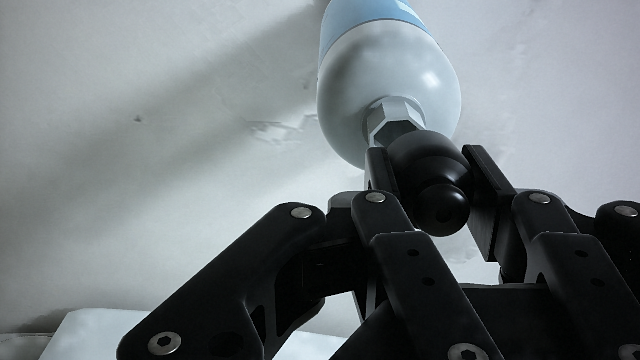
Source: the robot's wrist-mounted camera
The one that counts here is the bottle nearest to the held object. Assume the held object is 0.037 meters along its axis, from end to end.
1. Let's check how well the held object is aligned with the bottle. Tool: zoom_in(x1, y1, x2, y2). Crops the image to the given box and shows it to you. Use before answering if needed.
zoom_in(330, 90, 560, 320)
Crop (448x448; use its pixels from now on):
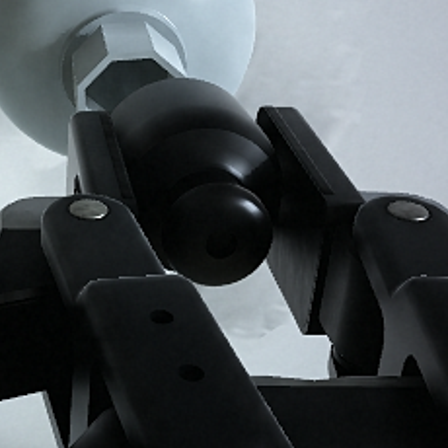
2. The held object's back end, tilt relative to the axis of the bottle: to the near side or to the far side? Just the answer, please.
Near side
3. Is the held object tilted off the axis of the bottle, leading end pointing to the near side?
No
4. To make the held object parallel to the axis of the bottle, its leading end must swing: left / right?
Right
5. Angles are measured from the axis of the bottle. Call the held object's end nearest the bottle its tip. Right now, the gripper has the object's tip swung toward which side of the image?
Left
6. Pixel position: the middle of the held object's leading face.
(174, 151)
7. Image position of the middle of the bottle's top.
(132, 103)
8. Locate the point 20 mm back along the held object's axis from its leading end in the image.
(197, 197)
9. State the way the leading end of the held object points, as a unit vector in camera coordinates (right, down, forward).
[0.00, -0.38, 0.93]
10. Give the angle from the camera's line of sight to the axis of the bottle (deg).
26
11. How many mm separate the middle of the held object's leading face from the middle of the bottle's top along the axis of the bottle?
21.1 mm
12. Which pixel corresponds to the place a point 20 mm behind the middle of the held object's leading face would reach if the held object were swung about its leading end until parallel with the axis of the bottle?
(193, 210)
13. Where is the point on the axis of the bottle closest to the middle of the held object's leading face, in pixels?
(146, 154)
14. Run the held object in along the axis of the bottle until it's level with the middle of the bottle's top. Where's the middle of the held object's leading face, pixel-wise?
(158, 100)
